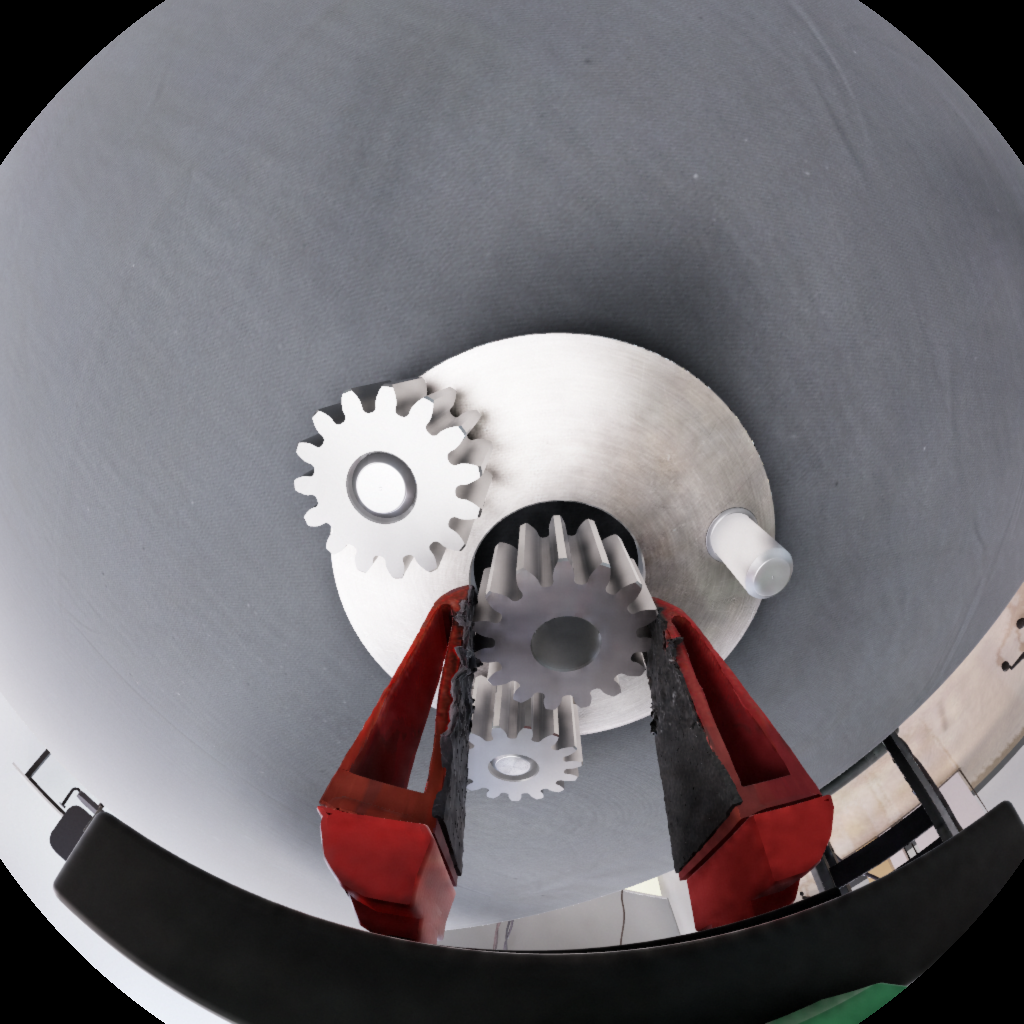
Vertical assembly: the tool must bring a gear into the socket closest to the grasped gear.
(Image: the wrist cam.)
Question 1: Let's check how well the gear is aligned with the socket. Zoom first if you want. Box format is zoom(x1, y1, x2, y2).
zoom(390, 400, 710, 720)
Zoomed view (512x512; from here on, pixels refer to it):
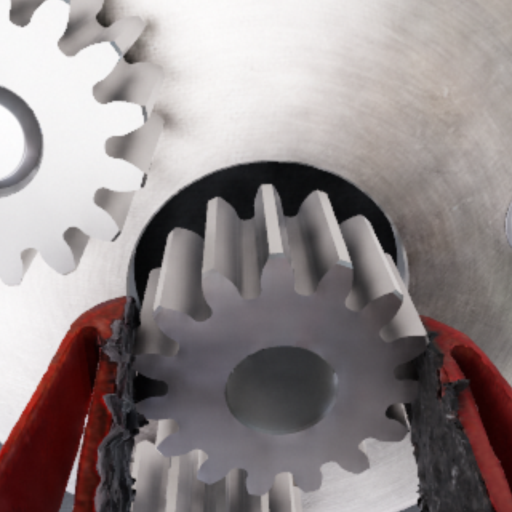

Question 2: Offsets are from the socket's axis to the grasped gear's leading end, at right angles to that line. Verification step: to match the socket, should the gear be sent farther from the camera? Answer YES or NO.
YES

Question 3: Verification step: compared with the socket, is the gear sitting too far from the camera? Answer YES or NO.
NO
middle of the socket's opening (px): (268, 295)
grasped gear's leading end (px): (272, 300)
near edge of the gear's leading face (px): (259, 183)
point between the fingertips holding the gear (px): (277, 345)
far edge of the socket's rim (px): (279, 403)
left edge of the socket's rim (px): (130, 308)
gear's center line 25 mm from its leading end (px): (281, 390)
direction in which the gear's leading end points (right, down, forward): [0.05, -0.34, 0.94]
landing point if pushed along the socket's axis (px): (270, 281)
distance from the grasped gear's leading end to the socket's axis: 2.8 mm
